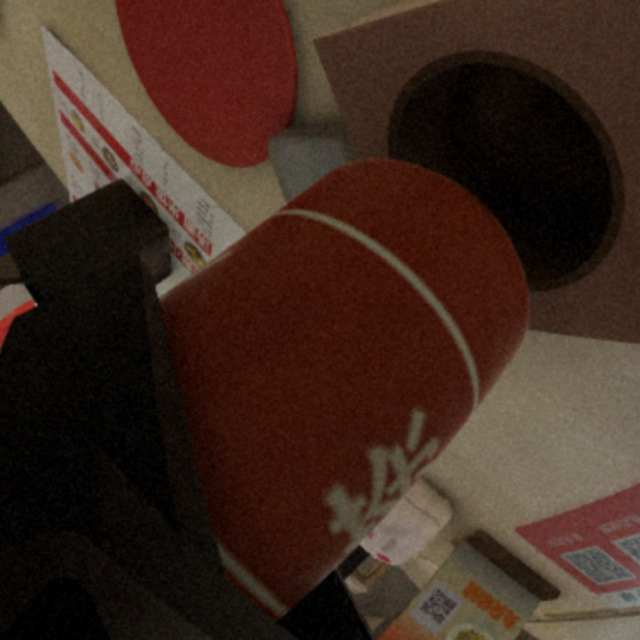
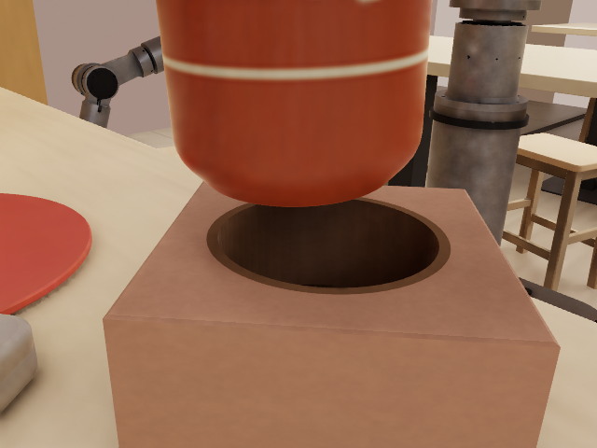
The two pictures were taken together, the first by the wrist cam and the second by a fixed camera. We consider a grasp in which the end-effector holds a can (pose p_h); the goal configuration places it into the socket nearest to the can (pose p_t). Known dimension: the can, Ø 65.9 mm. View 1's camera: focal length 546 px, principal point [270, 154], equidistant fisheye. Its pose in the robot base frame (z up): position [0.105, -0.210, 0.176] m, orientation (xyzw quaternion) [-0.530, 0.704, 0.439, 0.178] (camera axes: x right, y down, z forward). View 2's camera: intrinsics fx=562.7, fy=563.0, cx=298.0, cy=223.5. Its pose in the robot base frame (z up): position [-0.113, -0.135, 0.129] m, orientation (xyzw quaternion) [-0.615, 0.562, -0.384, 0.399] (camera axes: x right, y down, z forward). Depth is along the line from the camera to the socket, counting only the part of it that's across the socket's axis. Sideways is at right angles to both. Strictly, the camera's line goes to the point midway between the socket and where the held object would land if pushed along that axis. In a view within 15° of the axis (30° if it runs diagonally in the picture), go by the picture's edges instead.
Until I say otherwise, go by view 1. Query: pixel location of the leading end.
[434, 251]
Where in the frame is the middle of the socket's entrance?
[495, 181]
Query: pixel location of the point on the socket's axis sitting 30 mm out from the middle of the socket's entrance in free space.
[438, 241]
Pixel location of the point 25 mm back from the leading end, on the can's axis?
[375, 312]
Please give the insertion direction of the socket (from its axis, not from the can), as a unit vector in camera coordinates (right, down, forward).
[0.72, -0.43, 0.55]
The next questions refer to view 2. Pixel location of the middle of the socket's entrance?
[327, 234]
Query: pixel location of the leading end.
[298, 170]
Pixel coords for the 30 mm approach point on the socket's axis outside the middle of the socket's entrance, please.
[332, 138]
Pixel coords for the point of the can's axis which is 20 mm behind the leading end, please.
[296, 98]
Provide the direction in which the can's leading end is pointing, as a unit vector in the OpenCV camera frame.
[0.02, 0.90, 0.43]
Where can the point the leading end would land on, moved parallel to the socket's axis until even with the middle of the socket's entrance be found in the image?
[296, 243]
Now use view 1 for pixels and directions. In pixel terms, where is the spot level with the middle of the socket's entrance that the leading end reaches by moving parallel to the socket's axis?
[475, 208]
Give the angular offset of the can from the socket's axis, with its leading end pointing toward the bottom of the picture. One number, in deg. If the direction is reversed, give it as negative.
-1
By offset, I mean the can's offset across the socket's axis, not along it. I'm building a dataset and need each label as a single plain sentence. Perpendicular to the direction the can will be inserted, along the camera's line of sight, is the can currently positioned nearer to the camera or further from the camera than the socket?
It is positioned further from the camera.
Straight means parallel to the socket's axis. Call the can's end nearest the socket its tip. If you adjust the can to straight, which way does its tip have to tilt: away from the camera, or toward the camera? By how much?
Away from the camera, 4 degrees
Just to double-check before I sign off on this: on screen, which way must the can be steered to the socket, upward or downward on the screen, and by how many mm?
Upward, 1.0 mm
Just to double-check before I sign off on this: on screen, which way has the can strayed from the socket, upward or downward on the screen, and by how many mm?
Downward, 1.0 mm
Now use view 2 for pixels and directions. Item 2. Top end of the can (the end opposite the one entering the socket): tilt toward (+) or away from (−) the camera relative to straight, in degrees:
3°
